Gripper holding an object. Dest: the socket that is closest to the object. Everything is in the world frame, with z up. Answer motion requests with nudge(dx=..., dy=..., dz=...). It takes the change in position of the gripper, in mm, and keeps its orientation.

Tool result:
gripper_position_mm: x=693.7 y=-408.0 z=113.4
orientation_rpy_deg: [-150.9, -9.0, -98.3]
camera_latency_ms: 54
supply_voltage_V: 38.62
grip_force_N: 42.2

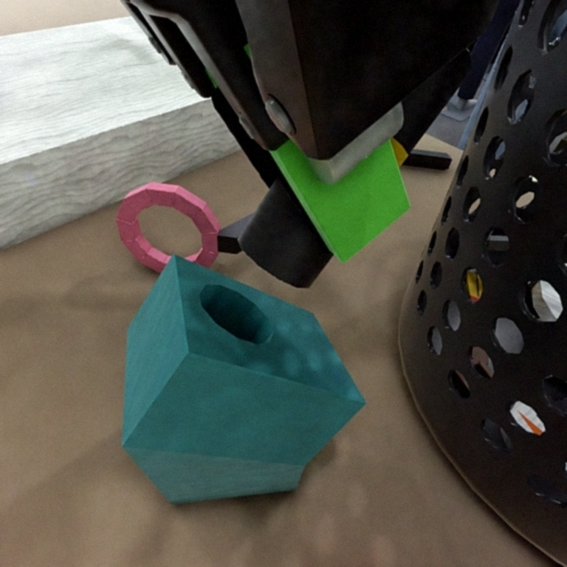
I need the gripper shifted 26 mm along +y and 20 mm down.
nudge(dx=0.0, dy=26.0, dz=-20.0)
